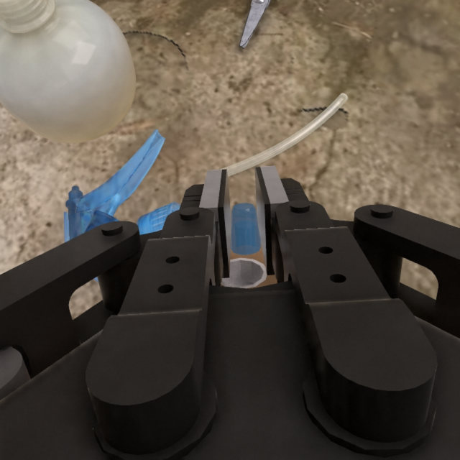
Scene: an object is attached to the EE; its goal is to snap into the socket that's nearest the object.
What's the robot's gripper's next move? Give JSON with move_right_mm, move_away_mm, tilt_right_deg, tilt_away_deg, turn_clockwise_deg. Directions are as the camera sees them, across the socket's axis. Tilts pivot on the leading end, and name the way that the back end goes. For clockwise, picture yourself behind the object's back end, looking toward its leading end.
{"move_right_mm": -2.3, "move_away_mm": -1.9, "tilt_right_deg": 1, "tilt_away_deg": -8, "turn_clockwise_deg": 0}
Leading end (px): (245, 249)
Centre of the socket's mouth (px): (240, 272)
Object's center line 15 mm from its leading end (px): (243, 211)
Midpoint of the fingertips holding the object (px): (243, 202)
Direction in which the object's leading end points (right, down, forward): [0.07, 0.93, 0.36]
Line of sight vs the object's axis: 66°
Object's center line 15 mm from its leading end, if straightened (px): (244, 213)
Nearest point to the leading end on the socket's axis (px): (239, 252)
